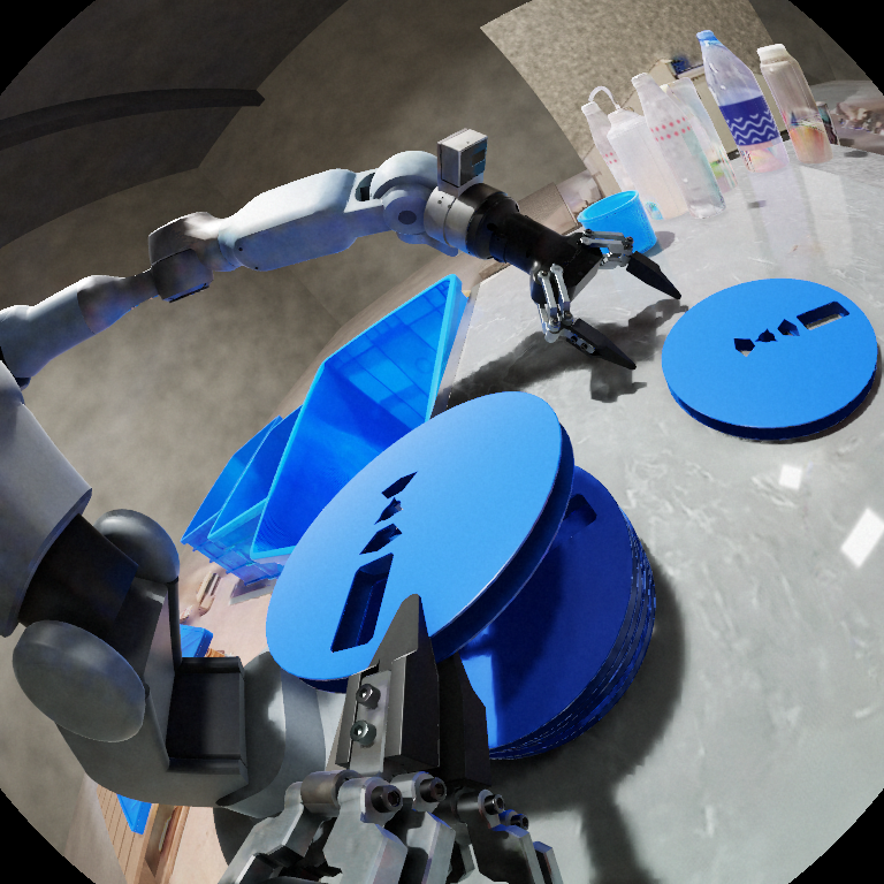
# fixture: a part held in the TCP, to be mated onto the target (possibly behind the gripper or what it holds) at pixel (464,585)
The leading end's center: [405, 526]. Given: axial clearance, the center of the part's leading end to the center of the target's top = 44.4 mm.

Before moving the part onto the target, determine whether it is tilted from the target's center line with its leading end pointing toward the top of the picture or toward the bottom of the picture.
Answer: down

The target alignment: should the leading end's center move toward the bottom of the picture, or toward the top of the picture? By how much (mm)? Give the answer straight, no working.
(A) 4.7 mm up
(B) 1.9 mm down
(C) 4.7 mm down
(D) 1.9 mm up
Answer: C

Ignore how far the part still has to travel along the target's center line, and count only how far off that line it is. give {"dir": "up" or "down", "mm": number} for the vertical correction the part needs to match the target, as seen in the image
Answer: {"dir": "down", "mm": 4.7}

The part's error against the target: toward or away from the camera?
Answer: Away

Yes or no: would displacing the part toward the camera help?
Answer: Yes

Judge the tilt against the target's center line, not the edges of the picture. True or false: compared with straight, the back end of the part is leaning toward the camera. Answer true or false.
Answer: false

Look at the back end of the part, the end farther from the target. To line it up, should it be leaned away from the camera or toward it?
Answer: Toward it

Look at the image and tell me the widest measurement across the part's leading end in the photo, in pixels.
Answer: 364

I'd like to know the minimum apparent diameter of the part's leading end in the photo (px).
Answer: 183

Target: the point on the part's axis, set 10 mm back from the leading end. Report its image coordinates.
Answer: [392, 512]

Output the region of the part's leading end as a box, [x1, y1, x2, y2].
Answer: [283, 407, 573, 694]

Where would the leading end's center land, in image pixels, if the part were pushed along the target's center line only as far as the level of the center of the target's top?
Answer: [457, 568]

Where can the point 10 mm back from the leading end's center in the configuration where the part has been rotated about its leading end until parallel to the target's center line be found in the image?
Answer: [392, 514]
